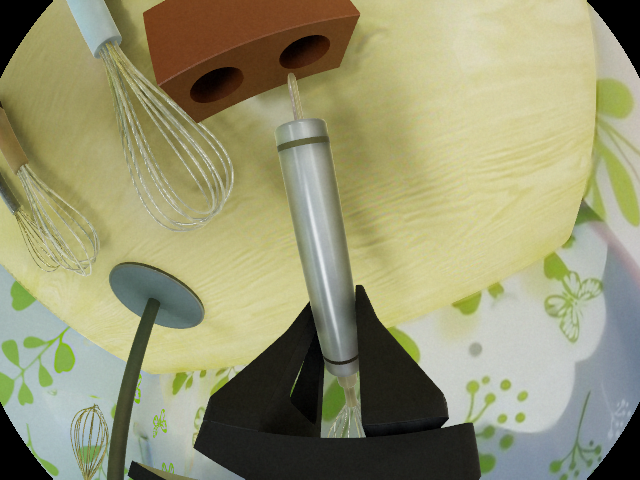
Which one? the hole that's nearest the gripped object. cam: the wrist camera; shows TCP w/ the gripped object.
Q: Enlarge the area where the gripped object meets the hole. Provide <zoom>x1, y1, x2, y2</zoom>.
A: <zoom>220, 10, 470, 260</zoom>
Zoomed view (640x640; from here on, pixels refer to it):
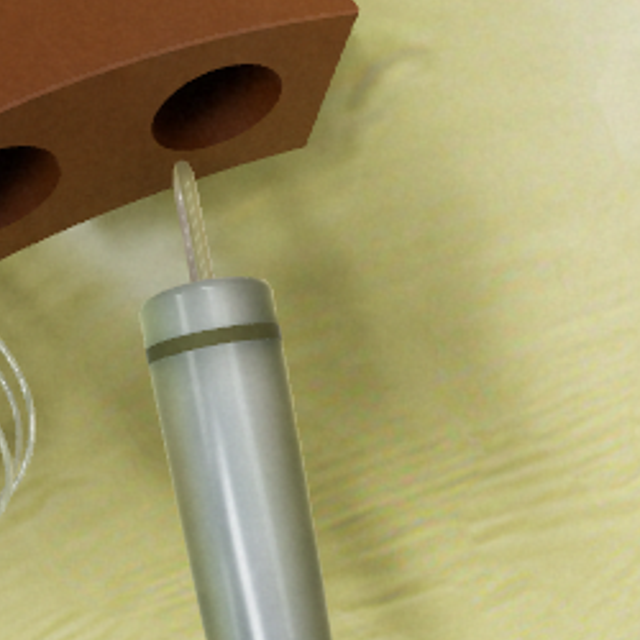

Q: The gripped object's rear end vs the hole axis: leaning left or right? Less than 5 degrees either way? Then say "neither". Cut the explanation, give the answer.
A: Left

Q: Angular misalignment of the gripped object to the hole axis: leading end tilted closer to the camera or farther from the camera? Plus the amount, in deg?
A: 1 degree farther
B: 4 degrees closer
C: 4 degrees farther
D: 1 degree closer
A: B

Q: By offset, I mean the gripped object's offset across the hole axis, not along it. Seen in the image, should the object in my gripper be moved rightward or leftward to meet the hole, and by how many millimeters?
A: Rightward, 8.7 mm

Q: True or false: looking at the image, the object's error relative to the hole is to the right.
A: False
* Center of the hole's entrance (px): (217, 109)
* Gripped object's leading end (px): (179, 163)
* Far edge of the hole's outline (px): (230, 138)
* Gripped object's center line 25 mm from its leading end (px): (209, 321)
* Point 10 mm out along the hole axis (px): (246, 159)
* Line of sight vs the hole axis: 58 degrees
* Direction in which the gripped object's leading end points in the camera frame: [-0.18, -0.95, -0.27]
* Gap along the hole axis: 4.9 mm
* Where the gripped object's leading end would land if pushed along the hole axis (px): (166, 140)
